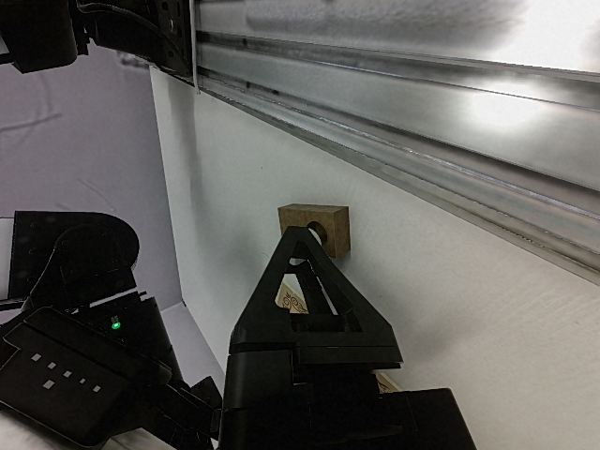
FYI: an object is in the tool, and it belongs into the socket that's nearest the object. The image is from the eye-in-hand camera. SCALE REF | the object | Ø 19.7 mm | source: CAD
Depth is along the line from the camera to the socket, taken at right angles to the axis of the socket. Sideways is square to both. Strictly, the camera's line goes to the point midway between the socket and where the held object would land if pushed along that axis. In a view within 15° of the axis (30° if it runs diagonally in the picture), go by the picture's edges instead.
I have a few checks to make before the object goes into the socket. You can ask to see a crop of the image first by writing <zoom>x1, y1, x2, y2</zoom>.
<zoom>270, 200, 370, 300</zoom>
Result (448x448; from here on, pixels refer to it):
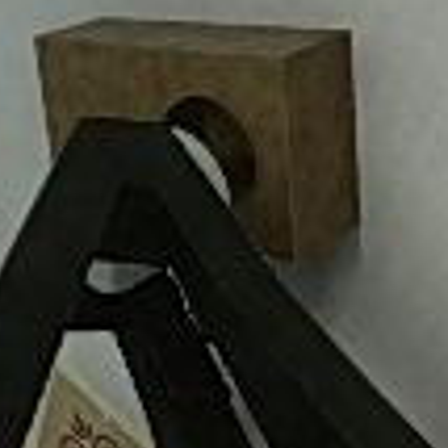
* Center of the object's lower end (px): [186, 184]
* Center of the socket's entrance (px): [205, 155]
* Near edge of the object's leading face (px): [221, 168]
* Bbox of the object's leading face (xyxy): [146, 127, 231, 239]
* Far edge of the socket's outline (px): [168, 173]
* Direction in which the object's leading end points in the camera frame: [0.75, -0.34, 0.57]
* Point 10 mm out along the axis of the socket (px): [167, 173]
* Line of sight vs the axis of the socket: 44.7°
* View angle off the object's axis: 54.0°
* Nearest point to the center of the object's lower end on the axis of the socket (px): [162, 175]
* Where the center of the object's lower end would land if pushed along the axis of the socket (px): [230, 162]

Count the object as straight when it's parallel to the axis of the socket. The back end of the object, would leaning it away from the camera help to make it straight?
No

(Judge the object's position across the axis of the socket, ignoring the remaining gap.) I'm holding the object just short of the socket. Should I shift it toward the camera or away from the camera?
I should shift it away from the camera.
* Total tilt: 7.7°
